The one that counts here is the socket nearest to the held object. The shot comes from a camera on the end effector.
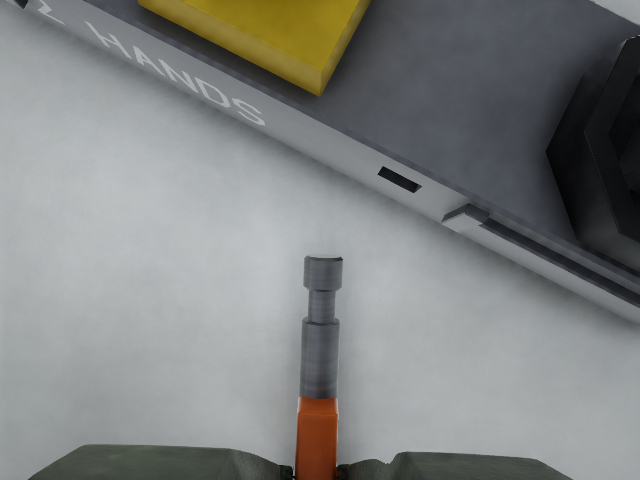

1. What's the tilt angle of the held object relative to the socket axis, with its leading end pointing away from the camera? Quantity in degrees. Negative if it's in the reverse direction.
-11.3
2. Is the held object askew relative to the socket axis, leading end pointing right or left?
Left
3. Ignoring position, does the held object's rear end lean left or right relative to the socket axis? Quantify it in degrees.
Right, 24.4 deg
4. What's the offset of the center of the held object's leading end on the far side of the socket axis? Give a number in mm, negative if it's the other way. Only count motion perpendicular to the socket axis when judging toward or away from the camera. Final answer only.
-8
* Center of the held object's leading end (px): (323, 255)
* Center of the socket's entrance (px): (399, 180)
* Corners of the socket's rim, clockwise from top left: (382, 165), (422, 186), (414, 193), (377, 174)
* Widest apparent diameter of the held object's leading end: 39 px
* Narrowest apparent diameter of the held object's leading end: 5 px
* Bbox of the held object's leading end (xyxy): [304, 253, 343, 258]
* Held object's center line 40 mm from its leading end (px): (315, 444)
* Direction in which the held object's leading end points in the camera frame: [0.04, -0.99, -0.09]
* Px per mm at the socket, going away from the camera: 1.1
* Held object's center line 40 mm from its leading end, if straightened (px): (231, 435)
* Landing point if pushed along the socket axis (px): (374, 157)
